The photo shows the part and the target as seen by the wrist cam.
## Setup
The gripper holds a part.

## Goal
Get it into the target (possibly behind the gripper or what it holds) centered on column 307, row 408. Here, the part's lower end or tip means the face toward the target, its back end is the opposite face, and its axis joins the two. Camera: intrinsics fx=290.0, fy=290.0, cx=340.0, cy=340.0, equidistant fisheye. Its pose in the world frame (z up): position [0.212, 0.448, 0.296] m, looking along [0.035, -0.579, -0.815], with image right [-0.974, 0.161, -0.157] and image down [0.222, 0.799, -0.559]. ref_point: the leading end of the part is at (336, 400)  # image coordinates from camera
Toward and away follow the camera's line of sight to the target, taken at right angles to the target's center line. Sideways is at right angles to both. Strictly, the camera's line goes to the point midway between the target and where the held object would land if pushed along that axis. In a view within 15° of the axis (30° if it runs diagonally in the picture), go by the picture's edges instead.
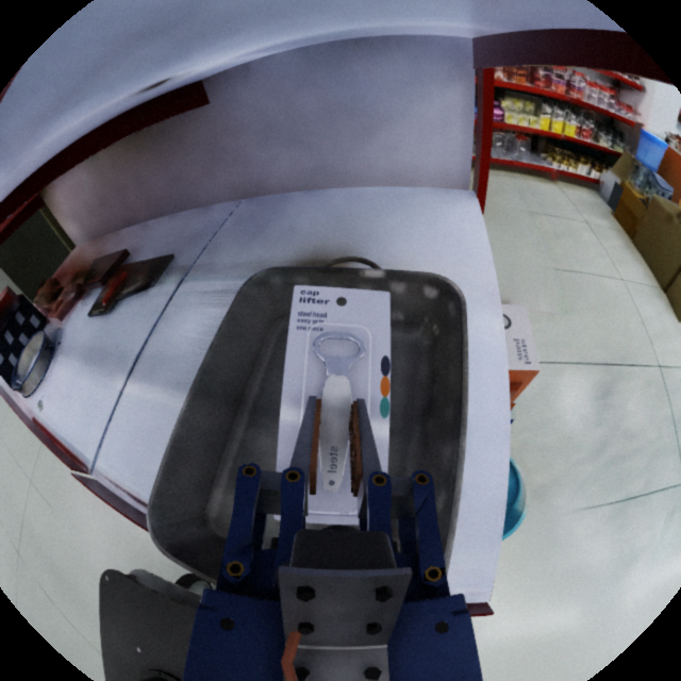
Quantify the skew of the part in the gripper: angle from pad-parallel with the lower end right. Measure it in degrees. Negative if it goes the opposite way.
0
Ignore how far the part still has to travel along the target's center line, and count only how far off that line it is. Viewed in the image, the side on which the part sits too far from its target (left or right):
Right
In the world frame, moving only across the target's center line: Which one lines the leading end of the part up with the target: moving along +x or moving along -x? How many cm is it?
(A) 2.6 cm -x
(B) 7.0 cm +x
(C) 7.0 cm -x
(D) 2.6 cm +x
D
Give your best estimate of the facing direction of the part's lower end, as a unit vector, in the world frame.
[0.15, -0.30, -0.94]
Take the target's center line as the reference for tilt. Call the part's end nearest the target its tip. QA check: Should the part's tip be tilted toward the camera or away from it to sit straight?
The tip should be tilted 20° toward the camera.
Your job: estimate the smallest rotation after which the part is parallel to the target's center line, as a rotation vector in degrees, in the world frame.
[18, 9, 0]
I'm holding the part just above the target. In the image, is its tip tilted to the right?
No
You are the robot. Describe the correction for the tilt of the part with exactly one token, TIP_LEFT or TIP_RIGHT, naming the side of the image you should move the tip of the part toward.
TIP_RIGHT
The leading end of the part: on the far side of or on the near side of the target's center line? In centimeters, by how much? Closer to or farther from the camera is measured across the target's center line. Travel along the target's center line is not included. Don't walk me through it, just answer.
near side, 2.1 cm
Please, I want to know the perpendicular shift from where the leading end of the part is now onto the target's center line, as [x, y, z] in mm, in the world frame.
[25.6, -12.5, 0.0]
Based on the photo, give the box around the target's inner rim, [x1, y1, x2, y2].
[142, 269, 459, 637]
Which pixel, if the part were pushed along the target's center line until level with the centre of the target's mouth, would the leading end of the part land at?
(343, 416)
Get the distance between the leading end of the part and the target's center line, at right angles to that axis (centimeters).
2.8 cm
